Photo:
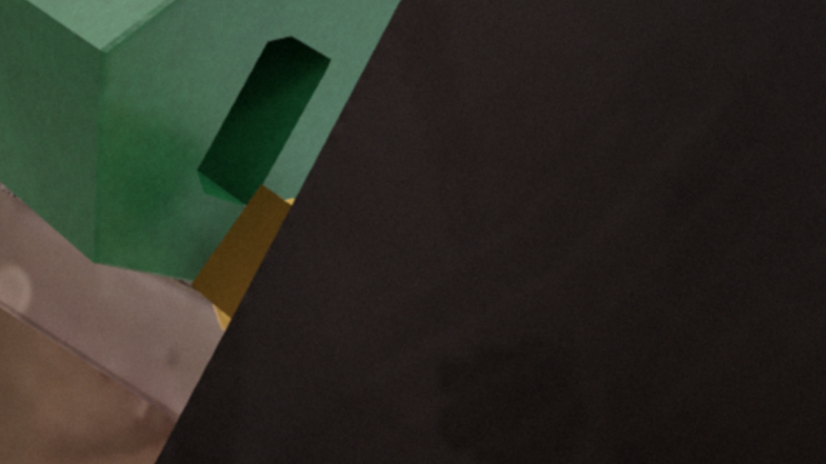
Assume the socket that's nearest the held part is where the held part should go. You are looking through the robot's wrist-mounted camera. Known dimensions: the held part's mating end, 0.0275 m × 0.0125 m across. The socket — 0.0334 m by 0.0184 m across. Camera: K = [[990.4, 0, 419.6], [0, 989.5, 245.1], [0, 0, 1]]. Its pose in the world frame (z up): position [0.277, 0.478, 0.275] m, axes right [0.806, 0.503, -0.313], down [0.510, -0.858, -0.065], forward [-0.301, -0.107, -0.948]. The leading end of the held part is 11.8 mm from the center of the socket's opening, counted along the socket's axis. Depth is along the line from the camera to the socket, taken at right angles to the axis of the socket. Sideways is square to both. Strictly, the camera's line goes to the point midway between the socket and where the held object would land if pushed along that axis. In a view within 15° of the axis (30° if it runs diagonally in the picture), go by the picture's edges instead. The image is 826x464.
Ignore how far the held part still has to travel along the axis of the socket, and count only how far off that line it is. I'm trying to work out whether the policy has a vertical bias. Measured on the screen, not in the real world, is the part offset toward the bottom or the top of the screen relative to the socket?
Bottom

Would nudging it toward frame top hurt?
No

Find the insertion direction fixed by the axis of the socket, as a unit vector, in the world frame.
[-0.98, 0.00, -0.20]

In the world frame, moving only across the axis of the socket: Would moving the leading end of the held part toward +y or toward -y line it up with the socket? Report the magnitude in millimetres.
20.7 mm +y

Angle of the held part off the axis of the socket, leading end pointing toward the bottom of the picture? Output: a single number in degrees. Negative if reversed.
0

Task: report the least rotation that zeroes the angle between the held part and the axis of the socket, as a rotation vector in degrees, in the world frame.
[0, 2, 0]

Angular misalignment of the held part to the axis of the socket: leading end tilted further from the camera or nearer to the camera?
further

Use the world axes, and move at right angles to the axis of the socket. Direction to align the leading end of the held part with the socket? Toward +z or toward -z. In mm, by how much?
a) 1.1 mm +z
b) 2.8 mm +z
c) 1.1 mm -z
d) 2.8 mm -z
c

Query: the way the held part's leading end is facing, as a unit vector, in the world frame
[-0.97, -0.01, -0.23]

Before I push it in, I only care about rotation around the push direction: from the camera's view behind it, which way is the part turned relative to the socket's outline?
Clockwise

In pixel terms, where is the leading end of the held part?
(245, 245)

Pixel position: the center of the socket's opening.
(262, 122)

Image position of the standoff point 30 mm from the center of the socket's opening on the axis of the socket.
(374, 195)

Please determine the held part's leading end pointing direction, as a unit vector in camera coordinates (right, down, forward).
[-0.72, -0.48, 0.51]

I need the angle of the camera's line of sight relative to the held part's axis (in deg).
51

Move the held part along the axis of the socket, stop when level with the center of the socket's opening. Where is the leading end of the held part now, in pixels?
(205, 215)

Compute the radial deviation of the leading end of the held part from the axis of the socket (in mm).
20.7
